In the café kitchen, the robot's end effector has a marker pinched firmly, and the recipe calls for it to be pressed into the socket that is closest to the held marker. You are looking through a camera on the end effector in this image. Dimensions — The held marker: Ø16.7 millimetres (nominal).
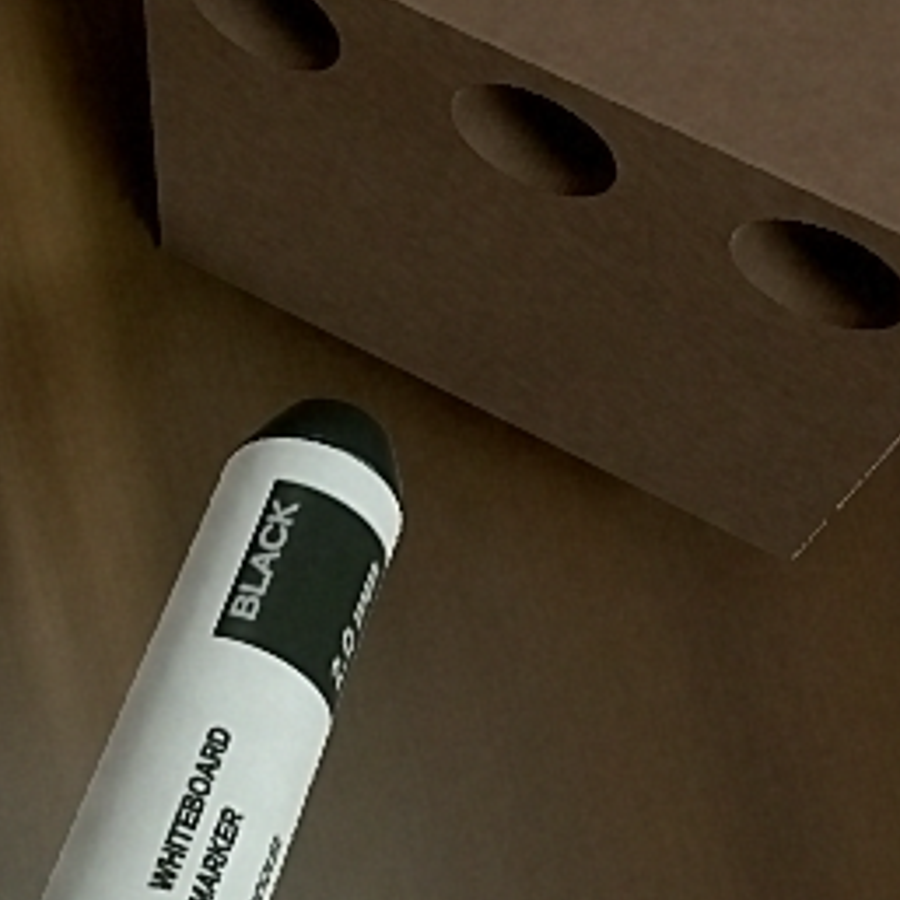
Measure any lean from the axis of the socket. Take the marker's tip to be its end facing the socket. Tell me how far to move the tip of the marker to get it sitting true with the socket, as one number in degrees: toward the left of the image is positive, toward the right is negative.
-7°
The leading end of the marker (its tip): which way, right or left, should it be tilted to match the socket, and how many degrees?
Right, 7°
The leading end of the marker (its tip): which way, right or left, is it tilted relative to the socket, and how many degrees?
Left, 7°
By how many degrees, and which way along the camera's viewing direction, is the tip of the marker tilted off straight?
19° away from the camera
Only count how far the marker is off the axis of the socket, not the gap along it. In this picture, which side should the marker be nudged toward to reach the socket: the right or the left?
It should be nudged toward the right.
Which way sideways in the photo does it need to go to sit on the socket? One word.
right
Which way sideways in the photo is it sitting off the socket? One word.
left
